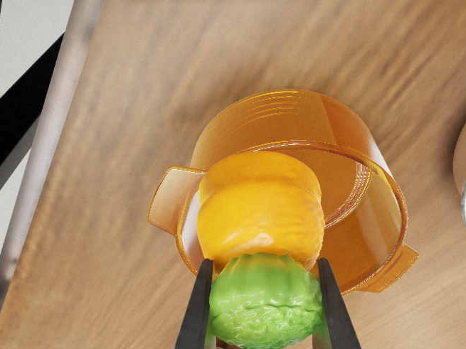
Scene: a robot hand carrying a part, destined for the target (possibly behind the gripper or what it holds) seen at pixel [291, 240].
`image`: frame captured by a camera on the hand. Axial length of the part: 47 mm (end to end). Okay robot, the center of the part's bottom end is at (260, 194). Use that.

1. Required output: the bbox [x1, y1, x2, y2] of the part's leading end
[198, 148, 320, 230]
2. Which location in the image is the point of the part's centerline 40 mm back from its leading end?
(262, 313)
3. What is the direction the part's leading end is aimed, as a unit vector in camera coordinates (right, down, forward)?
[-0.03, -0.75, 0.66]
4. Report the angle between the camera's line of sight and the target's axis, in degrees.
46.7°
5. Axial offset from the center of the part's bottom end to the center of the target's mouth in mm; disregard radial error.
4.8 mm
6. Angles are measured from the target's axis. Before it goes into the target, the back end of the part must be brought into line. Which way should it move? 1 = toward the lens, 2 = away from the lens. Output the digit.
1
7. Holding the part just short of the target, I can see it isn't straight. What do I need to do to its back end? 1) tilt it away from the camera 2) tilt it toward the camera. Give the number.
2
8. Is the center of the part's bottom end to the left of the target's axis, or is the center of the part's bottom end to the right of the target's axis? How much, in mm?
left, 9.3 mm
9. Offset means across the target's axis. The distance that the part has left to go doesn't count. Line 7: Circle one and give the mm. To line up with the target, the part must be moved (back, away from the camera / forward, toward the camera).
Back, away from the camera, 27.0 mm
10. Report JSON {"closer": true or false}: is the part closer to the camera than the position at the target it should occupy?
{"closer": true}
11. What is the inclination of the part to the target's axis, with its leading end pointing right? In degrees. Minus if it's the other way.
+0.6
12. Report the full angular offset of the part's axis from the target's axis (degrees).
7.5°
